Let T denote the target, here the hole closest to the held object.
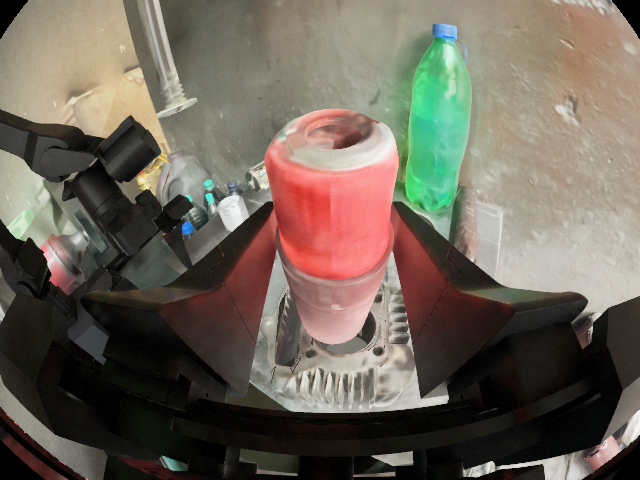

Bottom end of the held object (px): [333, 312]
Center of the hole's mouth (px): [344, 325]
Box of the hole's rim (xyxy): [314, 300, 375, 353]
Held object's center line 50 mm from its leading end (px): [334, 282]
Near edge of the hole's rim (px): [348, 353]
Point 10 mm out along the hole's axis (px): [344, 319]
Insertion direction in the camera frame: [0.12, 0.71, 0.69]
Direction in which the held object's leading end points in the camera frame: [0.04, 0.58, 0.82]
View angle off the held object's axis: 19°
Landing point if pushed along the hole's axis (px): [335, 326]
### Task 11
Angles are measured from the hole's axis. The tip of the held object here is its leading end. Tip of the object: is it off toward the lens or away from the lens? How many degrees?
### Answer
Away from the lens, 11°
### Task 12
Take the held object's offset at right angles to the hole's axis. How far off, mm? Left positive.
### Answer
7 mm
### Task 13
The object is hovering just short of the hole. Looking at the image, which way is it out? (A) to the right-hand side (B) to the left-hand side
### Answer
B
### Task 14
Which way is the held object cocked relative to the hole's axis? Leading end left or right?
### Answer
Left
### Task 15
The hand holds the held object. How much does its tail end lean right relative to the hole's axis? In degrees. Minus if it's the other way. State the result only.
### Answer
4
